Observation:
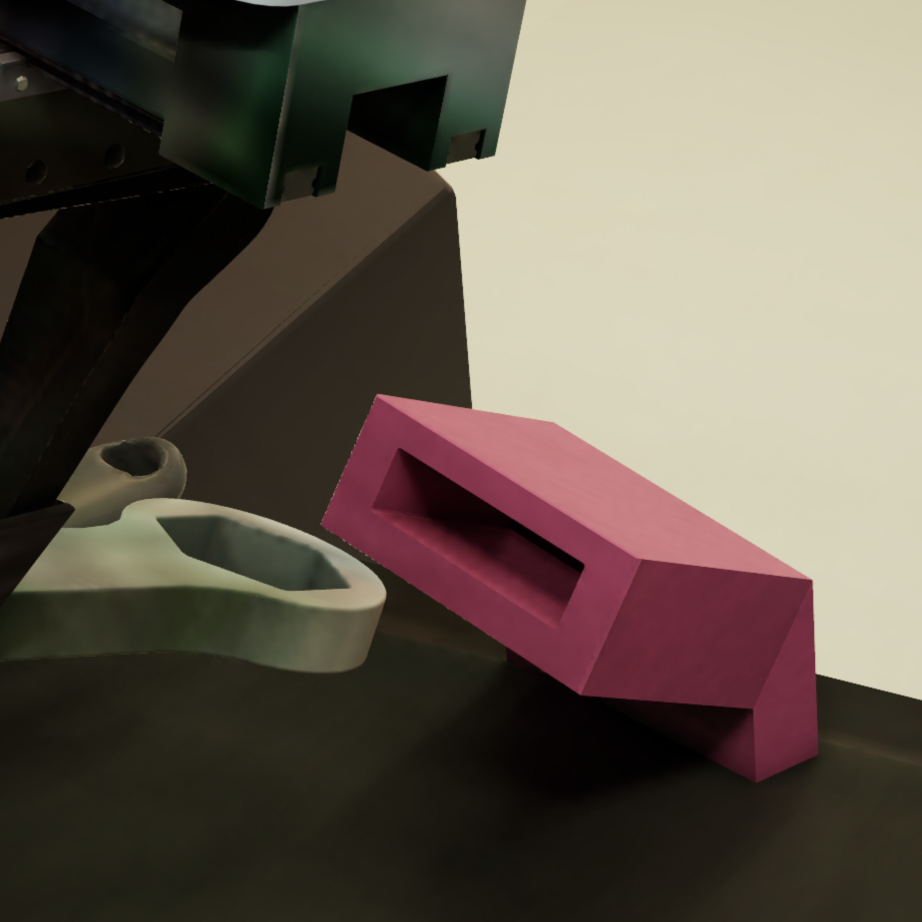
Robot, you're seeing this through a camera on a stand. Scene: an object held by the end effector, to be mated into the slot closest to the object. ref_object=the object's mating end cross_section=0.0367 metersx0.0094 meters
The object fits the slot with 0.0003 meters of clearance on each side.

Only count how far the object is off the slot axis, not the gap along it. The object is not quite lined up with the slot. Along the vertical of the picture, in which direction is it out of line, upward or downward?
Downward

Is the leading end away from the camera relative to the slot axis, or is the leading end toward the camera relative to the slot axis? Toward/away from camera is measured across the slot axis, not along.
away

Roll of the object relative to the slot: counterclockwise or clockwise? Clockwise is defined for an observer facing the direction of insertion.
counterclockwise
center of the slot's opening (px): [476, 537]
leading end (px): [331, 581]
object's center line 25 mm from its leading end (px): [210, 585]
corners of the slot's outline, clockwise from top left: [398, 446], [585, 564], [556, 630], [370, 510]
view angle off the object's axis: 39°
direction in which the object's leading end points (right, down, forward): [0.61, -0.01, 0.80]
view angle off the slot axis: 37°
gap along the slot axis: 27.7 mm
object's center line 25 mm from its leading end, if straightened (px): [212, 568]
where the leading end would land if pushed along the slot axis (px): [455, 594]
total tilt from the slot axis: 5°
